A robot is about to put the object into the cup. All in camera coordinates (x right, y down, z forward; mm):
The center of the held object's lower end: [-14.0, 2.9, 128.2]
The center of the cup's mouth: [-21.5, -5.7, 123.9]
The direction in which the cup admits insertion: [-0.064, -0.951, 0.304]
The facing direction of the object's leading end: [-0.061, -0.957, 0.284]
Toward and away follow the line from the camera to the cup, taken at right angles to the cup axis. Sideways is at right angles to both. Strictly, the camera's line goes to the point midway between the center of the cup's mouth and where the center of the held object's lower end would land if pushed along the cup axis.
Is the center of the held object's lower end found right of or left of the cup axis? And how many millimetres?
right, 8 mm
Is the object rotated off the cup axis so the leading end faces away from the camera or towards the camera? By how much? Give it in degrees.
towards, 1.2°
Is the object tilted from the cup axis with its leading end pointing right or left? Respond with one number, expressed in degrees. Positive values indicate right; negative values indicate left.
0.0
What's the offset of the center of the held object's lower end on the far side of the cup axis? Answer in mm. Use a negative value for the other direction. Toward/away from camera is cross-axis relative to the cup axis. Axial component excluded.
6
